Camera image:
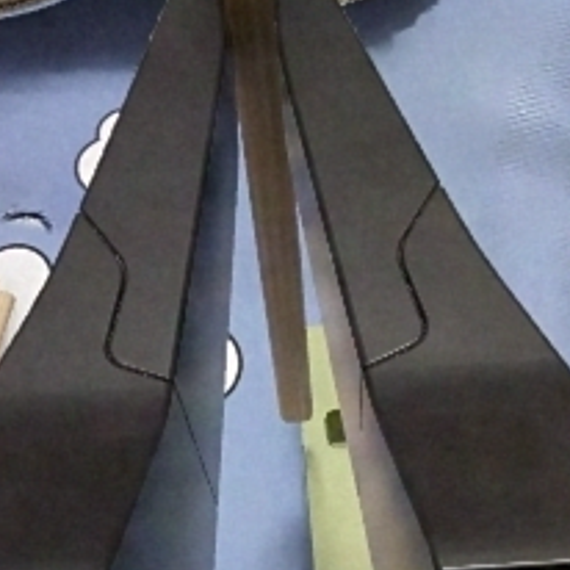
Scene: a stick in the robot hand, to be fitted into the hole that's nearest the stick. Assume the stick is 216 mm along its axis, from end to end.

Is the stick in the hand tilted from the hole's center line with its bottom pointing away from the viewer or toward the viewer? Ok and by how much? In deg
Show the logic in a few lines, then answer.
Bottom at (296, 408)
50 mm back along its center line: (283, 294)
If it were straight, that would be at (275, 307)
The difference has a component of 12.0 px away from the viewer
At about 5.94 px/mm, that's 12.0 / 5.94 = 2.0 mm
Its top leans asin(2.0 / 50) = 2° that way, so its bottom points toward the viewer
Answer: Toward, 2°

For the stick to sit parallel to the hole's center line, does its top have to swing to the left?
Yes
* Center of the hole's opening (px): (345, 427)
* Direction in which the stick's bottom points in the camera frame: [0.06, 0.46, 0.89]
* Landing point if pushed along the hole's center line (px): (302, 440)
